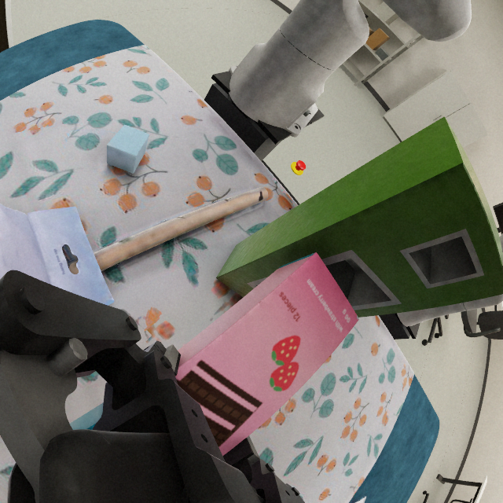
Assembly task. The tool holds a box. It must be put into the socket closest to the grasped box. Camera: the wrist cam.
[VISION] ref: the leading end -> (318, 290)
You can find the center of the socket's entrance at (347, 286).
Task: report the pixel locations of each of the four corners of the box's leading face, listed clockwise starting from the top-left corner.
(281, 265), (317, 250), (360, 318), (318, 320)

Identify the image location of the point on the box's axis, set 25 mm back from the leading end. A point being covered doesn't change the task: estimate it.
(293, 314)

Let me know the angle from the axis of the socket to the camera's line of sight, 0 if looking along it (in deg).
60.0°

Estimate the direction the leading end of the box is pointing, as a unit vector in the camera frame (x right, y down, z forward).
[0.73, -0.52, 0.44]

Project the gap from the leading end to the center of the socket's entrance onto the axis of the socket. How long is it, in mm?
15.5 mm

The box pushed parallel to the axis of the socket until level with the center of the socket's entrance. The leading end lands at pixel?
(325, 271)

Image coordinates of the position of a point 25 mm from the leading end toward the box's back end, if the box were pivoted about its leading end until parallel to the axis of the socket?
(305, 323)

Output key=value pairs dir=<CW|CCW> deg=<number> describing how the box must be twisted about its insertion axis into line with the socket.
dir=CW deg=5.0

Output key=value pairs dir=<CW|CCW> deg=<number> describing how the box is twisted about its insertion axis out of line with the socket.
dir=CCW deg=5.0

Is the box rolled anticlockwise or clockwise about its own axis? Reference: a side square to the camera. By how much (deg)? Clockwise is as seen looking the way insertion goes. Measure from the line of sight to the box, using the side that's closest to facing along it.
clockwise, 19.7°

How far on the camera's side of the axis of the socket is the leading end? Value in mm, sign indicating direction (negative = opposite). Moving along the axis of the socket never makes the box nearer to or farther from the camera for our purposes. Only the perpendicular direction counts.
+10.0

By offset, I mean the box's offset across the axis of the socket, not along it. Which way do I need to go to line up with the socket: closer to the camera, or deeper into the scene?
Deeper into the scene.

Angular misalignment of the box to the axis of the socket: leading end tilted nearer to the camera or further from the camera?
further

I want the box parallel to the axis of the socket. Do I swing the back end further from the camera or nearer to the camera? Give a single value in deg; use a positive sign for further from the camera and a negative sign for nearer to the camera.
+9.1
